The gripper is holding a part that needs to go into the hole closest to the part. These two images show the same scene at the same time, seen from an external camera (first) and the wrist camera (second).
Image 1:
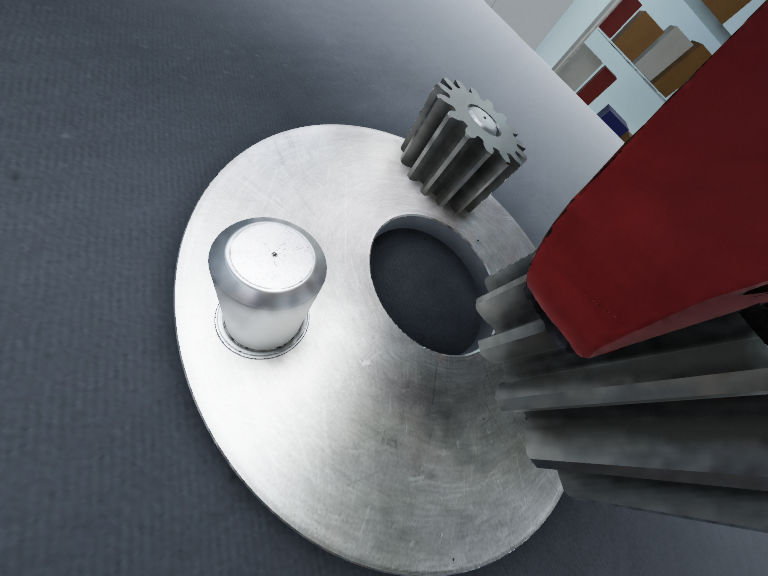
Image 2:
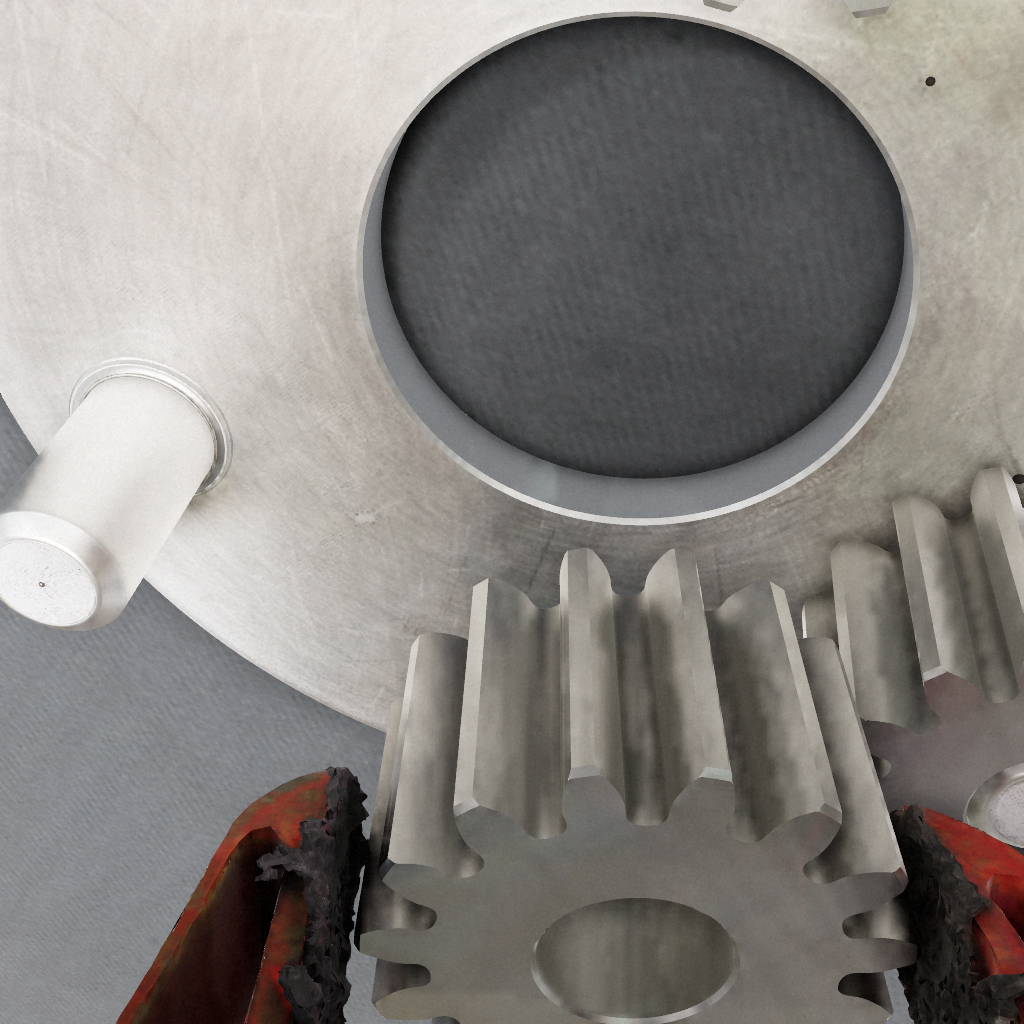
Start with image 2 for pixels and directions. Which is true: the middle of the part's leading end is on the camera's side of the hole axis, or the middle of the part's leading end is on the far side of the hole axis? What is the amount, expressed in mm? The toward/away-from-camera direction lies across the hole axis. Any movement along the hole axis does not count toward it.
far side, 31 mm

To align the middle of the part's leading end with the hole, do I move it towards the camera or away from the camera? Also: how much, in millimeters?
towards, 31 mm

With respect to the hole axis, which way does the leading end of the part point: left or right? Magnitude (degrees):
left, 7 degrees

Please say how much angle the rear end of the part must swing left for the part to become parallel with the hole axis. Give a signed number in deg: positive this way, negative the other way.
7

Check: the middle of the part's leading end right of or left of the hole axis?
right

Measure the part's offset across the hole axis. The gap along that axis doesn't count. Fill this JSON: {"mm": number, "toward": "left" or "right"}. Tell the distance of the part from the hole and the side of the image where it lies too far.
{"mm": 4, "toward": "right"}

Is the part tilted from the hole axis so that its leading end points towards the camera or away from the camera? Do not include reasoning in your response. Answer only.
away

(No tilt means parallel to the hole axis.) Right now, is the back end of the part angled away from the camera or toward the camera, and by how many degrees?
Toward the camera, 3 degrees
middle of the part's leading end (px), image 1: (546, 364)
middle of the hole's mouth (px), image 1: (440, 277)
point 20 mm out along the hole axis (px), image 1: (487, 243)
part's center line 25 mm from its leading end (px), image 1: (743, 324)
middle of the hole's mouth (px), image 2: (627, 303)
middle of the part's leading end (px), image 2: (619, 727)
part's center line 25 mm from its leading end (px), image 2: (634, 963)
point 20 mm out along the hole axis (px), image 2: (609, 419)
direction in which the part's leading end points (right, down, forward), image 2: [0.03, -0.56, 0.83]
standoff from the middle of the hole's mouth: 24 mm
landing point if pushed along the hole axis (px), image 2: (636, 567)
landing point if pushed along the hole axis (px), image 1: (465, 377)

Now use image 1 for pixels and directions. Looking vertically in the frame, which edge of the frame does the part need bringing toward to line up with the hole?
The top edge

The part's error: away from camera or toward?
Toward the camera.
